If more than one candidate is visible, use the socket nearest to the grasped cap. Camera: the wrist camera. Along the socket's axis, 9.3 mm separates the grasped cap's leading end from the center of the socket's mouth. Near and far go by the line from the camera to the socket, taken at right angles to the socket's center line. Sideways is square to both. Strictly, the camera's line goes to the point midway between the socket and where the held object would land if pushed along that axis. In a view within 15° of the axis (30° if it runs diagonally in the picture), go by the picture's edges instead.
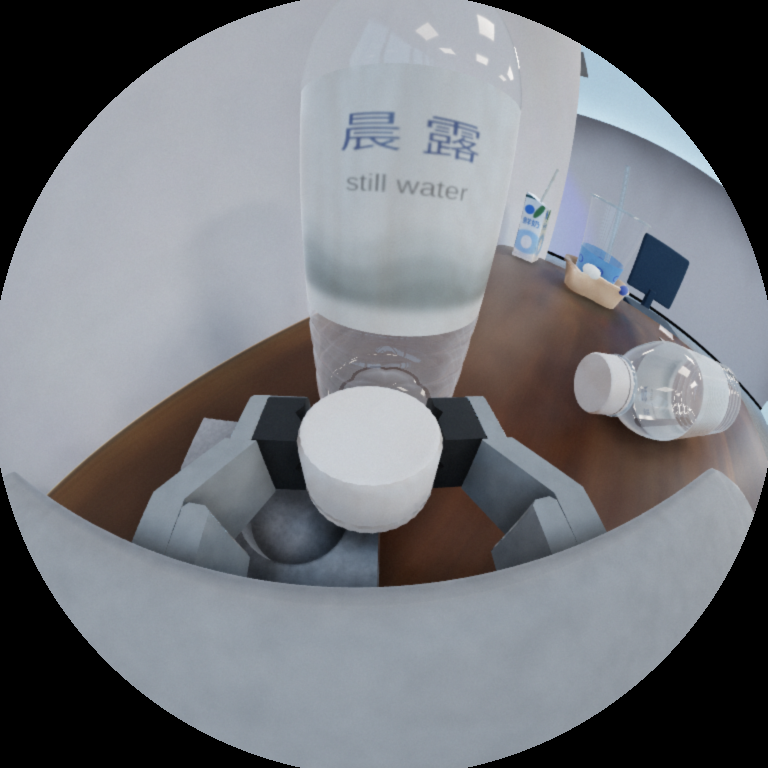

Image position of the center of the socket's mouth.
(291, 507)

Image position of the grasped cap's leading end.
(369, 477)

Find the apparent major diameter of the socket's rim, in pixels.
112 px

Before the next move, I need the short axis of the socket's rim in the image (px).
106 px

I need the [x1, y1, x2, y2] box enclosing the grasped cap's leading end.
[307, 434, 430, 534]

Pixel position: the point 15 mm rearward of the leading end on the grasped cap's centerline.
(369, 436)

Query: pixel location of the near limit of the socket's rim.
(306, 563)

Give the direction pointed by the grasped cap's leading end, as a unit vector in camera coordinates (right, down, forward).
[-0.05, 0.82, 0.57]

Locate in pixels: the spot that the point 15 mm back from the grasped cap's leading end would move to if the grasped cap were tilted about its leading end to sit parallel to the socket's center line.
(370, 446)

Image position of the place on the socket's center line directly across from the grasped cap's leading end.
(282, 495)

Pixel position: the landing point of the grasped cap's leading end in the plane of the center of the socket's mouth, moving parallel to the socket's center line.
(368, 492)

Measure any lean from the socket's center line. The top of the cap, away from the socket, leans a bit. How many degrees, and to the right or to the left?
3° to the right

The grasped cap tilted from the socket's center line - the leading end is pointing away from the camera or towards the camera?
Towards
